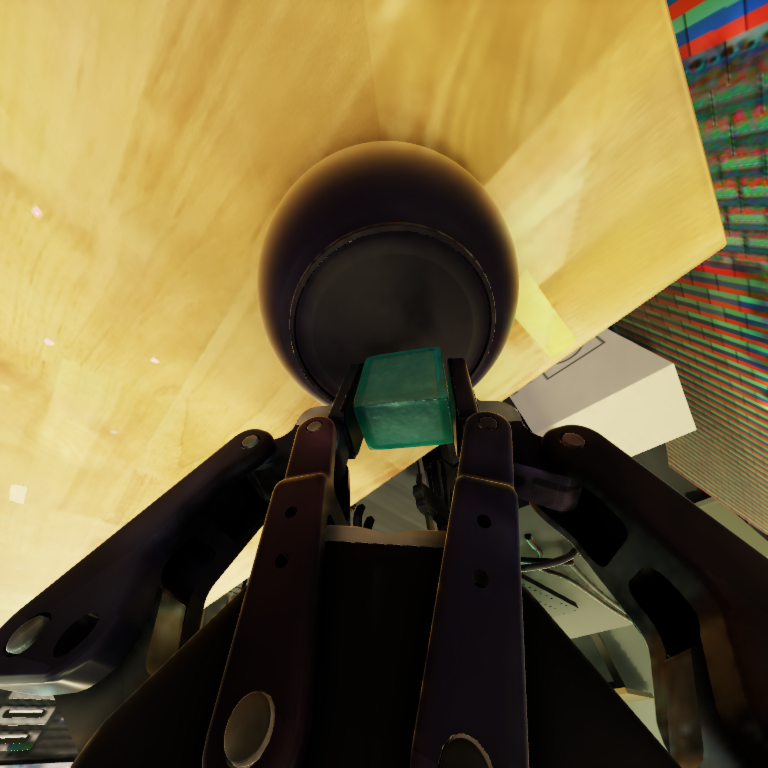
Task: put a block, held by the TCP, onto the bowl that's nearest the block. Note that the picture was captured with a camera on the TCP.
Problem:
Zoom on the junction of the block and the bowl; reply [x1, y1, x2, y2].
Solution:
[240, 100, 580, 440]
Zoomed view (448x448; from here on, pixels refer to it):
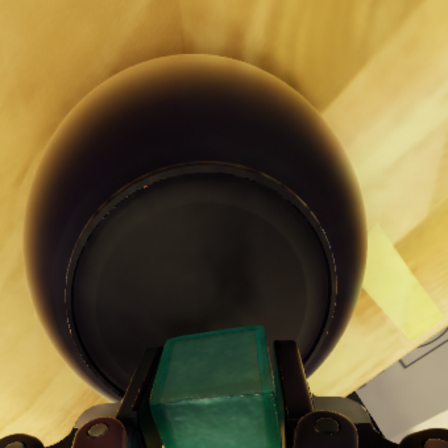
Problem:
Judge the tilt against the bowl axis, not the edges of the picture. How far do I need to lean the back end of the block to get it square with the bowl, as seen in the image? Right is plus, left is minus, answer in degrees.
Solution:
9°
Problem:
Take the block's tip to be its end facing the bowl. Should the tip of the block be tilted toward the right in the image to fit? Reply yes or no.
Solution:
no
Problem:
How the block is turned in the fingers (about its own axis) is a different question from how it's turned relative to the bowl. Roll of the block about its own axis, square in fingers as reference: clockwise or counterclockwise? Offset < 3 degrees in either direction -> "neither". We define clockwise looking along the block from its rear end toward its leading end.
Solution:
counterclockwise
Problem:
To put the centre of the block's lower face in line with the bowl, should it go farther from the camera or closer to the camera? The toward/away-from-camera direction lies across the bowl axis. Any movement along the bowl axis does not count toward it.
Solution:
closer
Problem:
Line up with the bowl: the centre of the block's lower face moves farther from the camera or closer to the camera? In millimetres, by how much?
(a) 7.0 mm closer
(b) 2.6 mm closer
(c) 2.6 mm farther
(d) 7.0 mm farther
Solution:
a
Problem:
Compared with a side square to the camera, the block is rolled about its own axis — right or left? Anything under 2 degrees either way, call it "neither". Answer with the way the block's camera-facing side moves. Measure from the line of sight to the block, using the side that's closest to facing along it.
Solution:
left
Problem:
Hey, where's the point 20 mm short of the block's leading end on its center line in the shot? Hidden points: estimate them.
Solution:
[218, 396]
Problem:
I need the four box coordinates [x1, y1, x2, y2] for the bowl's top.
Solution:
[73, 172, 329, 413]
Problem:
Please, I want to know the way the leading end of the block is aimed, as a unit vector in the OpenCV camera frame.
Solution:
[0.10, -0.58, 0.80]
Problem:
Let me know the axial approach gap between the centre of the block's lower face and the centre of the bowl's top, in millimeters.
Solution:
22.1
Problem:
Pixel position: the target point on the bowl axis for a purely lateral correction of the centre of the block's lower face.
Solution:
[207, 345]
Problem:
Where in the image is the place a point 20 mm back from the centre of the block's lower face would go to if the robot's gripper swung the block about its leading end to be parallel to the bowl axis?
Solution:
[228, 395]
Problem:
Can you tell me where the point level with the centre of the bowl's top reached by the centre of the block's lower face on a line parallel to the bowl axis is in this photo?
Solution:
[214, 331]
